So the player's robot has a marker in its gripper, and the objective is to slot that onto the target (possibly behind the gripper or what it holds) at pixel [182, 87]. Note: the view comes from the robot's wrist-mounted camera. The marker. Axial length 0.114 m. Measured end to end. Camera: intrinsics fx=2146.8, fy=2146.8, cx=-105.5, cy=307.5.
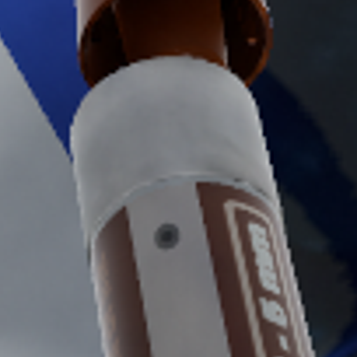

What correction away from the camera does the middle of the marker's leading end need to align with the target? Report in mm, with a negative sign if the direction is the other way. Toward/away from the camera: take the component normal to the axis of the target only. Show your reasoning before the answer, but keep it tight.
Leading end at [163, 127], target at [182, 87]
Gap along the axis ≈ 0.5 mm
Pushed straight on, it lands at [162, 124]
Its miss has a component of 32.5 px away from the camera
Scale that way ≈ 7.73 px/mm
Offset = 32.5 / 7.73 = 4.2 mm
=> -4.2
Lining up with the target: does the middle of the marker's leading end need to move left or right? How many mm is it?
right, 2.5 mm
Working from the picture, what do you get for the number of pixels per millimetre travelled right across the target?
10.8
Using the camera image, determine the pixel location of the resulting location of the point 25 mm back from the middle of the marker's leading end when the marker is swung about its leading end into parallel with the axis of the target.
[198, 321]
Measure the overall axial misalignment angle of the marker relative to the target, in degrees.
2°
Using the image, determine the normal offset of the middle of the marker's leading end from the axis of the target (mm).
4.9 mm
